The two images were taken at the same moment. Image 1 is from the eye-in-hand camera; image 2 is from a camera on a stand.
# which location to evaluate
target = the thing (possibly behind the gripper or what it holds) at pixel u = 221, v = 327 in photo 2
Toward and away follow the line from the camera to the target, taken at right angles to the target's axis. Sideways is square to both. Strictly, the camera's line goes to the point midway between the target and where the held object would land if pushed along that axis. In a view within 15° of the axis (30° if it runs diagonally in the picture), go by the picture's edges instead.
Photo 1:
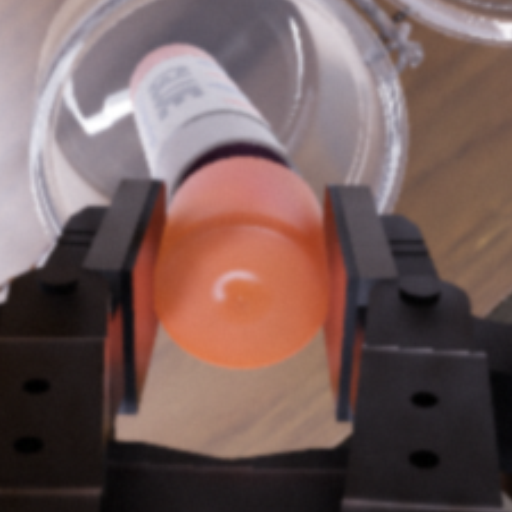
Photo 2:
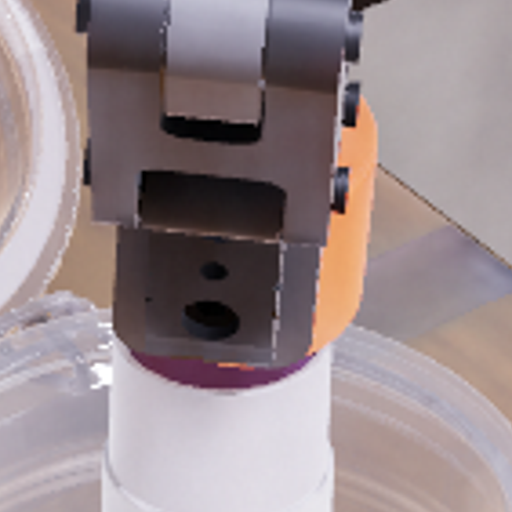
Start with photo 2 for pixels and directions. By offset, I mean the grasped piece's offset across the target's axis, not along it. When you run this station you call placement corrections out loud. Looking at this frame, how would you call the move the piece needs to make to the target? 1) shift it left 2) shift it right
1
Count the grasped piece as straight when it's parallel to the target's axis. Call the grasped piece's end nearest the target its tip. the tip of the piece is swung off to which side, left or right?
left
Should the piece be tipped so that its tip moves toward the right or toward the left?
Its tip should move toward the right.
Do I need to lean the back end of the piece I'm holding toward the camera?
No.
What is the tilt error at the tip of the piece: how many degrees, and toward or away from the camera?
12° away from the camera
